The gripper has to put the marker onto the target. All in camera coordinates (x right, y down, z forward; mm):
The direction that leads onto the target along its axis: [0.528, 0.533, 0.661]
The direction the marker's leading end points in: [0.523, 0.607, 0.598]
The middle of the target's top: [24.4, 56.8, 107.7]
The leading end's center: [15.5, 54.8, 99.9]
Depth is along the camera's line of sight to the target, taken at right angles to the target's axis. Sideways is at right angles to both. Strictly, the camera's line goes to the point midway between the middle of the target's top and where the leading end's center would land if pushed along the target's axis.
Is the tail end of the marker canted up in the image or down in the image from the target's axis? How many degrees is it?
up, 5.1°
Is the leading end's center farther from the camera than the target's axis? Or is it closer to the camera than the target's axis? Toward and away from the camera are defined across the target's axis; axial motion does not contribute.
farther
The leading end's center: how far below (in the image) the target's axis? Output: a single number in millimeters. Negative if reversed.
5
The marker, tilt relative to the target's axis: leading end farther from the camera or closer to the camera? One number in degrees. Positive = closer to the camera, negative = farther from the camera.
2.3
